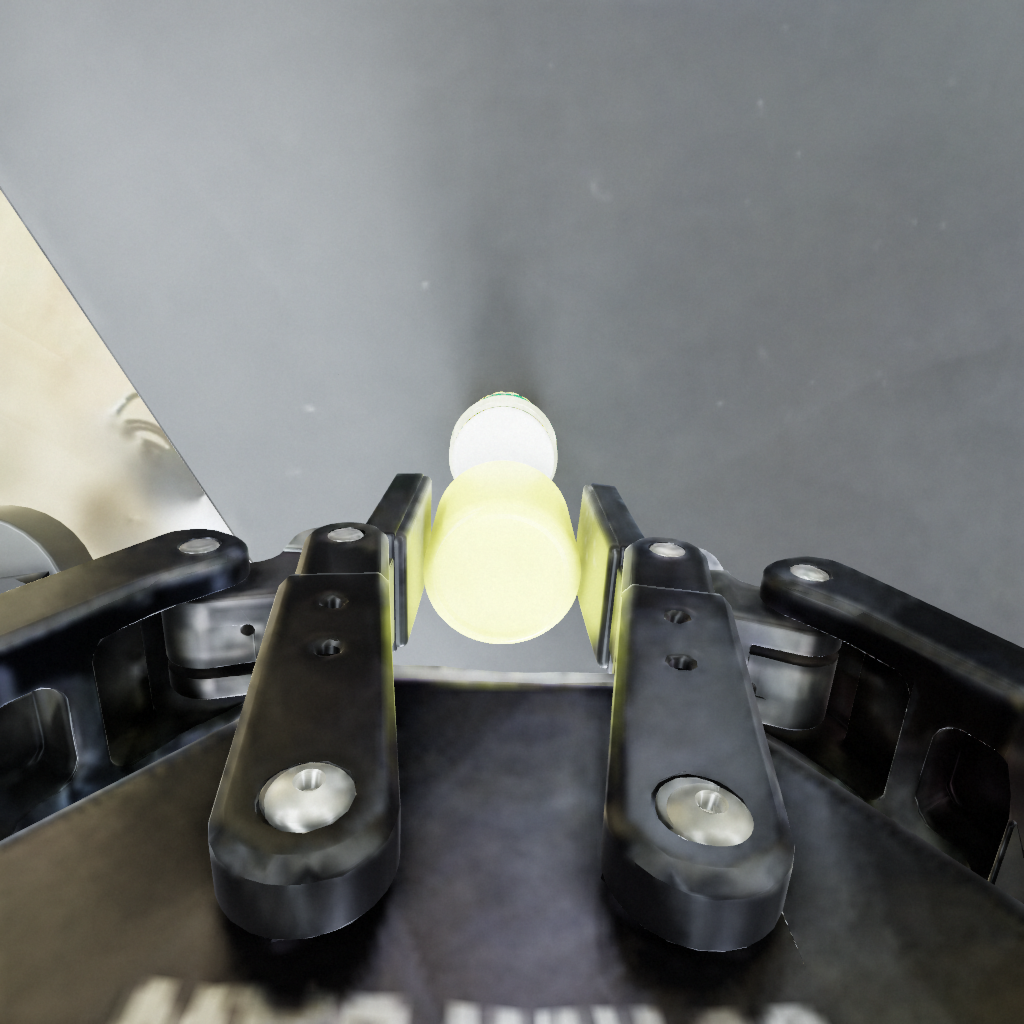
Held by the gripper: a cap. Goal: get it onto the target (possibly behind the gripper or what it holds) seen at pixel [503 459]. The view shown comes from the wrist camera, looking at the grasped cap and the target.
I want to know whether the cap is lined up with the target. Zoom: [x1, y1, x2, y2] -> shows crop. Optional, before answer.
[350, 350, 660, 660]
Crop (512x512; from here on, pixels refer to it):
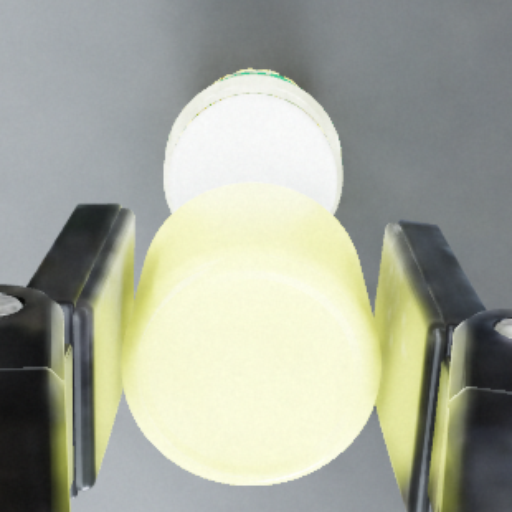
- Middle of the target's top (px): (253, 180)
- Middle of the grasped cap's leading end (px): (252, 288)
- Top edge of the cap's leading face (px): (251, 181)
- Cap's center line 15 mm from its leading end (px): (251, 329)
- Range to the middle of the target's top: 16.5 cm
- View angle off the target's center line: 6°
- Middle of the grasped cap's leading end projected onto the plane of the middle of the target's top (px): (252, 275)
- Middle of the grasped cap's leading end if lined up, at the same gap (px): (253, 188)
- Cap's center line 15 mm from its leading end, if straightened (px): (251, 312)
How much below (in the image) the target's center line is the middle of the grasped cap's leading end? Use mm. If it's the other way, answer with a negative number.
14.1
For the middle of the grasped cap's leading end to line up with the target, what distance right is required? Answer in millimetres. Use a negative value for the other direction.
0.2
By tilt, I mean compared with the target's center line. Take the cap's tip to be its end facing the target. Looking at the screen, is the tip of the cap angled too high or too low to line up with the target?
Too high
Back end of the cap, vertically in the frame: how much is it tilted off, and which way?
8°, down
